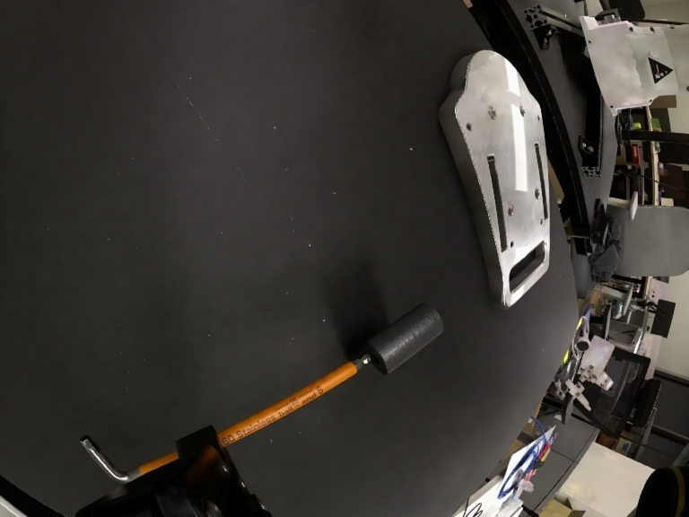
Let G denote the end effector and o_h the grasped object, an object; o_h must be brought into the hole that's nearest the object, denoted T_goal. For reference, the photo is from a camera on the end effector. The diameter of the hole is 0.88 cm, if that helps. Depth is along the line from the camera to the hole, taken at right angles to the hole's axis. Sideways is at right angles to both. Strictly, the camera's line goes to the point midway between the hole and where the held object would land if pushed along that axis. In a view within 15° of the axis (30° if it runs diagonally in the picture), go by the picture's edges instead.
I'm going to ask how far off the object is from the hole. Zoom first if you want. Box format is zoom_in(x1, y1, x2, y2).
zoom_in(310, 320, 410, 420)
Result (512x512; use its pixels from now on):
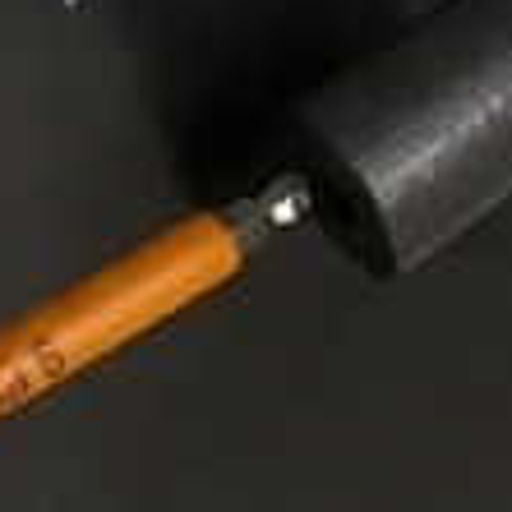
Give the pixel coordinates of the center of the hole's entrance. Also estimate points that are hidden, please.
(332, 197)
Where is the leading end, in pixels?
(300, 187)
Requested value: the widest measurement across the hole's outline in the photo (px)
75
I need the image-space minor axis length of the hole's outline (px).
21
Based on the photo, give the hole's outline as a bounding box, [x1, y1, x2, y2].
[309, 165, 355, 228]
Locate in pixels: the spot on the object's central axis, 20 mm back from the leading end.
(157, 277)
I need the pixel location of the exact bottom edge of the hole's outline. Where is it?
(354, 228)
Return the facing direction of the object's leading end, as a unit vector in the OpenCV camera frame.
[0.80, -0.34, 0.50]
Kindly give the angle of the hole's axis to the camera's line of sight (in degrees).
74
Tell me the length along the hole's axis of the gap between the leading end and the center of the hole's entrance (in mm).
2.7
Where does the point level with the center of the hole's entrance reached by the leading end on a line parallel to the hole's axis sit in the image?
(320, 174)
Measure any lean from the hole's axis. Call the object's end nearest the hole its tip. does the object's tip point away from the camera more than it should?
yes
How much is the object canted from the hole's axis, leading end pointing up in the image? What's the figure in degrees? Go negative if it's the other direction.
-1
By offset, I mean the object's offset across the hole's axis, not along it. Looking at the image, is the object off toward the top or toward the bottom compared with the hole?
It's off toward the top of the image.
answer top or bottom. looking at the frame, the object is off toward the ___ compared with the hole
top
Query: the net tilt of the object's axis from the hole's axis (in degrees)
10
